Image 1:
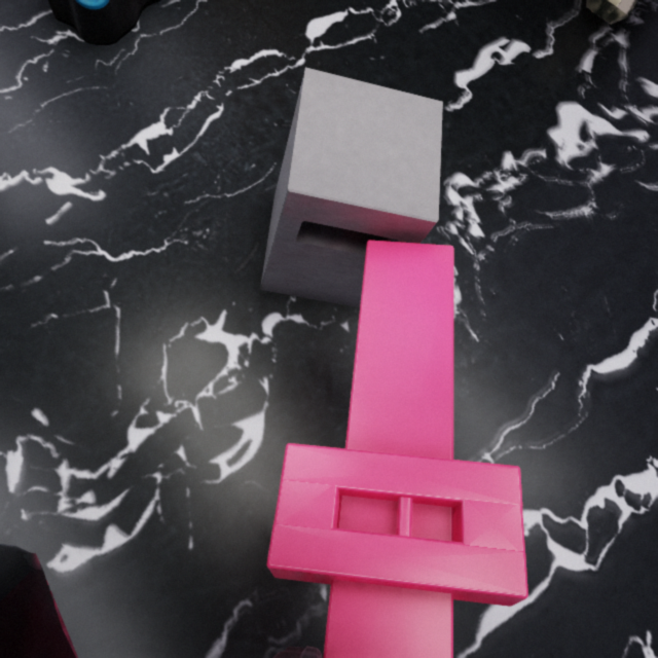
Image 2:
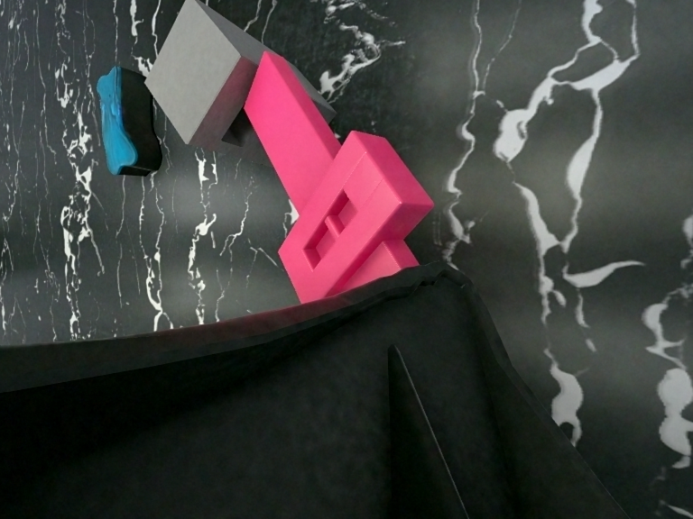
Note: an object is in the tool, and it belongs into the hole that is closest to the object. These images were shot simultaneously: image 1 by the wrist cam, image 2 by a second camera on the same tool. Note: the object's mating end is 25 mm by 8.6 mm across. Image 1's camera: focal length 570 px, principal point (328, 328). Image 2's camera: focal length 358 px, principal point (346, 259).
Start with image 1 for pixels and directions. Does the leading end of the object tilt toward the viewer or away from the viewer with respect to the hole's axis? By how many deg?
11° away
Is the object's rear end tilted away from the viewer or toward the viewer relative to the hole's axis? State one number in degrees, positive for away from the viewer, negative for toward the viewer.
-11
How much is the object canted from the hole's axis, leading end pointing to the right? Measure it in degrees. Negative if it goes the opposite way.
+1
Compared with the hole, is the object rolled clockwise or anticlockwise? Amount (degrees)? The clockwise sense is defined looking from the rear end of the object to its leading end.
16° anticlockwise
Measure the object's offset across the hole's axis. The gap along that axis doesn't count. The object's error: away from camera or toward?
Toward the camera.
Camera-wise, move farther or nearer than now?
Farther
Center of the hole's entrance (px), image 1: (346, 240)
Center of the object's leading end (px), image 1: (409, 251)
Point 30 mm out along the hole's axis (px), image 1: (337, 332)
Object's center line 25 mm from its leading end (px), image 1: (405, 322)
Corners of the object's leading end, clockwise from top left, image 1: (367, 238), (454, 244), (449, 263), (366, 257)
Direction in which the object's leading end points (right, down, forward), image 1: [0.12, -0.84, 0.52]
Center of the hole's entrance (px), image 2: (249, 118)
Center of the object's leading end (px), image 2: (262, 83)
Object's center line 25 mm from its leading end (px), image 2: (285, 122)
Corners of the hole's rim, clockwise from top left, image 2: (256, 84), (278, 95), (242, 147), (220, 140)
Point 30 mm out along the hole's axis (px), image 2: (285, 164)
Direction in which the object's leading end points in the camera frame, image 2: [-0.44, -0.79, 0.43]
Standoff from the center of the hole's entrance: 0.40 cm
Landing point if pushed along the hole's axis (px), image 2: (257, 77)
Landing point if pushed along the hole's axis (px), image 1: (409, 239)
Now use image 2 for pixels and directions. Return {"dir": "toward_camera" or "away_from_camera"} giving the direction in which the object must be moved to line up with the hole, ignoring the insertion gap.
{"dir": "away_from_camera"}
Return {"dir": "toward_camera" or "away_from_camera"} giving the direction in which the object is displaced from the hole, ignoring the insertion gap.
{"dir": "toward_camera"}
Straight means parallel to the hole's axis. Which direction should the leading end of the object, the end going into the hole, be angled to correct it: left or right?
left
